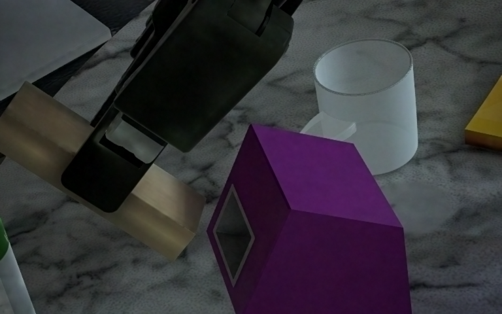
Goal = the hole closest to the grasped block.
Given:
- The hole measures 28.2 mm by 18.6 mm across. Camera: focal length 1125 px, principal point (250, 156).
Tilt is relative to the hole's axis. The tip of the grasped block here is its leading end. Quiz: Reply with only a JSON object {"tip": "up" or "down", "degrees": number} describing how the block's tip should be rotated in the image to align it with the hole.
{"tip": "up", "degrees": 23.7}

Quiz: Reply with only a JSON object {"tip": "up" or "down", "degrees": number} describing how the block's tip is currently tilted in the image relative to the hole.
{"tip": "down", "degrees": 23.7}

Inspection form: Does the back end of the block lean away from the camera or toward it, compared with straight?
The back end leans 9.0° away from the camera.

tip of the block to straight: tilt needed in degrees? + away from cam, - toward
+9.0°
